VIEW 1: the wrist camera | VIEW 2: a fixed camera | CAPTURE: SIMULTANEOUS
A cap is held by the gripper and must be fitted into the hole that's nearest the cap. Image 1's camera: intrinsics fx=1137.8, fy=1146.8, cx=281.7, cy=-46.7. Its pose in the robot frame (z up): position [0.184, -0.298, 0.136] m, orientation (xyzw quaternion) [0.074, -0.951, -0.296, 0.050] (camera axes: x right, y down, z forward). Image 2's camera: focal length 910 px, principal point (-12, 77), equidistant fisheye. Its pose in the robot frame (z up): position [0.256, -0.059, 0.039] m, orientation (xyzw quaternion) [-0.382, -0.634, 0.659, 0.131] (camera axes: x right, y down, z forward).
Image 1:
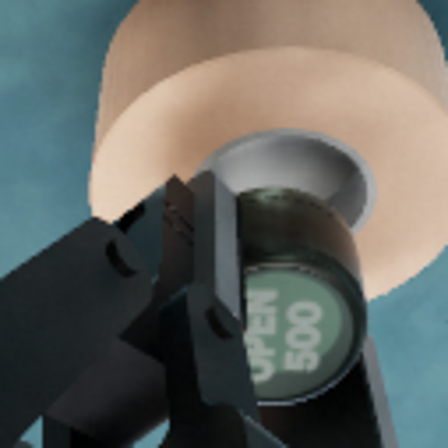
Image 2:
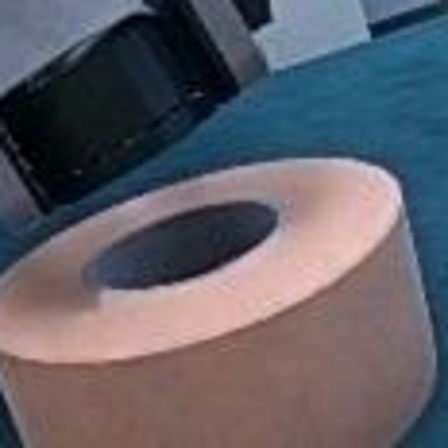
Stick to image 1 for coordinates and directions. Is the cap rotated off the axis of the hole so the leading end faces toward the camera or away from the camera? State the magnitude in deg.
15 deg away
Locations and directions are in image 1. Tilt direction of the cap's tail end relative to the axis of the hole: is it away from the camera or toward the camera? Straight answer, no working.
Toward
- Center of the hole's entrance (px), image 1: (282, 198)
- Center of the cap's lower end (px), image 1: (271, 262)
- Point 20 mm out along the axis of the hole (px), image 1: (288, 287)
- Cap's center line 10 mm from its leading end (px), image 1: (273, 298)
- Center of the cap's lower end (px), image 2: (136, 158)
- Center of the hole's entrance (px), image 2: (184, 243)
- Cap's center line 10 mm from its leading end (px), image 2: (101, 102)
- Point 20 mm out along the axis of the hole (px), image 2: (146, 125)
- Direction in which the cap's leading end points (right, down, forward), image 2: [0.52, 0.85, -0.08]
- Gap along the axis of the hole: 16.0 mm
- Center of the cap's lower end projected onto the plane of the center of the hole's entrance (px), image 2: (167, 252)
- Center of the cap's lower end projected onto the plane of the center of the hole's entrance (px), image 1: (267, 191)
